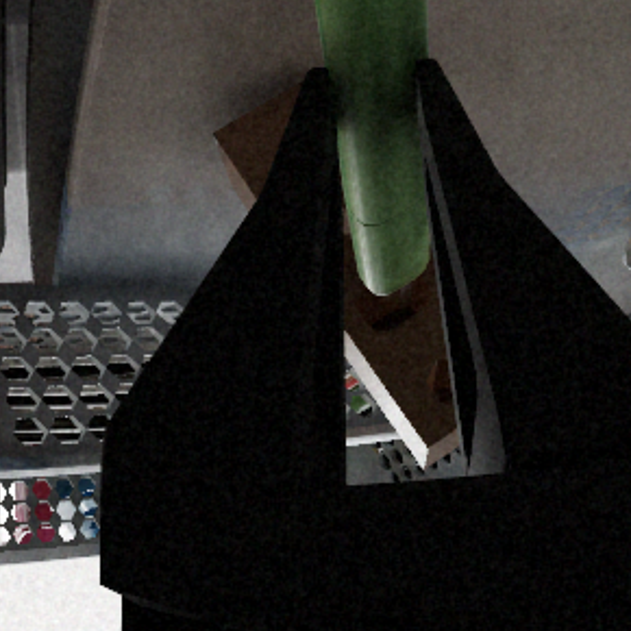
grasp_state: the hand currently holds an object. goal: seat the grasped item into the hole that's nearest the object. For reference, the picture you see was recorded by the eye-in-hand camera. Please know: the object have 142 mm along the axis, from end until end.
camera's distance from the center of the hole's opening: 24.2 cm
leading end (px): (394, 273)
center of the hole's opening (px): (394, 299)
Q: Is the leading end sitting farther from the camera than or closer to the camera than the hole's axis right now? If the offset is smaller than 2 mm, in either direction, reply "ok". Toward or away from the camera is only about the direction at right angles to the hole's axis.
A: ok
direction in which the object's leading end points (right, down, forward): [0.07, 0.57, 0.82]
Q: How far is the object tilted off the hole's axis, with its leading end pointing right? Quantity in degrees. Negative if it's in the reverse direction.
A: +1
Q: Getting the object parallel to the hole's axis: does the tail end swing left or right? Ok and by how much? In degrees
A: right, 1°
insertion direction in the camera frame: [0.05, 0.50, 0.87]
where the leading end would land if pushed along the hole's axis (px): (394, 299)
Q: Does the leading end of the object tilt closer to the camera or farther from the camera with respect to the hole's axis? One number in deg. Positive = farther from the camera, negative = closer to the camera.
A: -5
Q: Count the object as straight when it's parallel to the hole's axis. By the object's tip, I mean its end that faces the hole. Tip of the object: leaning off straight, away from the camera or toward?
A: Toward
